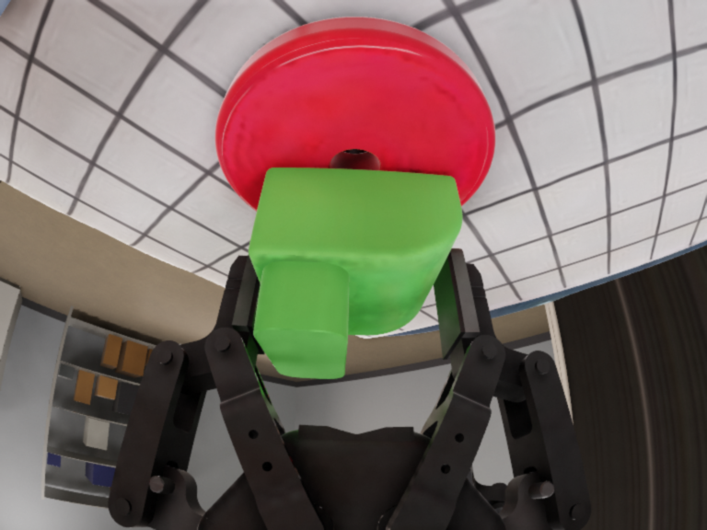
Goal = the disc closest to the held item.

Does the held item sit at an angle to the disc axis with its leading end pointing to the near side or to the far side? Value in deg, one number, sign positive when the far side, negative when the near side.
2

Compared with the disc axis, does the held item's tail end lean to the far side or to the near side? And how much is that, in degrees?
Near side, 2°

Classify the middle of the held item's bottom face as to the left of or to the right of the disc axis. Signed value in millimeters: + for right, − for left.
0.9

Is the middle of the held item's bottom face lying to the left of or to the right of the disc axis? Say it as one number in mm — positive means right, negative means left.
0.9

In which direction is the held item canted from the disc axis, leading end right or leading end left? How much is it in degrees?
Right, 1°

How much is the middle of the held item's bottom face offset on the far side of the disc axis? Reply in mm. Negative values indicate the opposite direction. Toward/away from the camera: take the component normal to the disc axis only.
30.2

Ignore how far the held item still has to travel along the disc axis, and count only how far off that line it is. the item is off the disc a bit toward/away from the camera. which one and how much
away, 30.2 mm

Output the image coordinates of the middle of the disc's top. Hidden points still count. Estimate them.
[355, 168]

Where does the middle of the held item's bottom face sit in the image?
[357, 227]

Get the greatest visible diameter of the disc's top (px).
278 px

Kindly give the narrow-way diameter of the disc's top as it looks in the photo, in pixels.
202 px

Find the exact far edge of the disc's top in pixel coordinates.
[355, 243]

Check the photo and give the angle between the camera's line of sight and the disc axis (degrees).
45°

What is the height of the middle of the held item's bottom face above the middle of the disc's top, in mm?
3.4 mm

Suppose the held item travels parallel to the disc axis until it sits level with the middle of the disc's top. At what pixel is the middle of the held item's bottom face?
[357, 220]
